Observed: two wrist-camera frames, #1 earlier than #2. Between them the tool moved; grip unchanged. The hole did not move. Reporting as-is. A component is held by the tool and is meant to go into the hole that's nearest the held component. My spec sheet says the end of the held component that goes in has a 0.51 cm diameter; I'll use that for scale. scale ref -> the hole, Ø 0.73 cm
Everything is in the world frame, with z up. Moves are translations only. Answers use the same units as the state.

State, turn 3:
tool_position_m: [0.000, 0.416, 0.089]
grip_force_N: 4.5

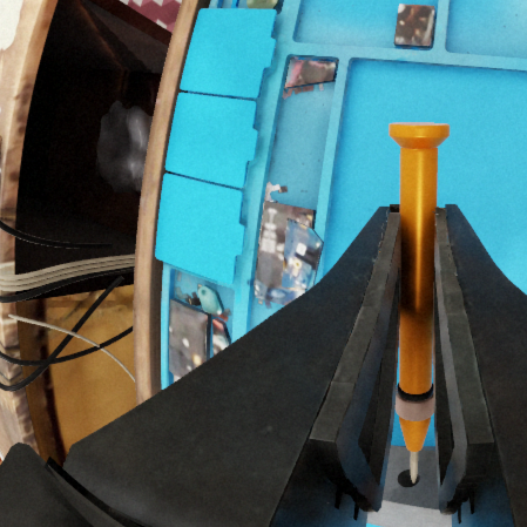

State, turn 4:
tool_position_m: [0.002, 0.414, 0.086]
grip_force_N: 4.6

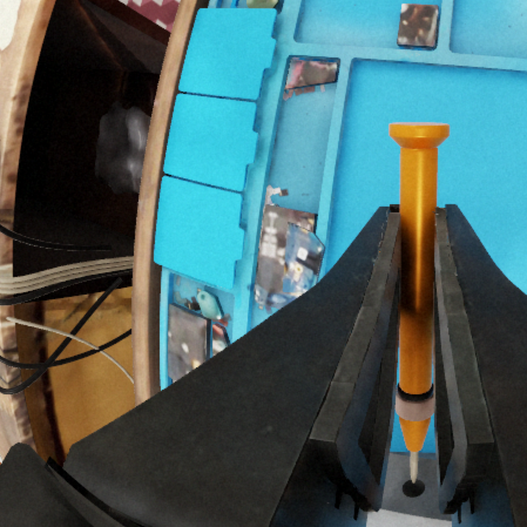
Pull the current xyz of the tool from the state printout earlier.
[0.002, 0.414, 0.086]
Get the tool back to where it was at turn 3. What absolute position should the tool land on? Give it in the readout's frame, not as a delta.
[0.000, 0.416, 0.089]
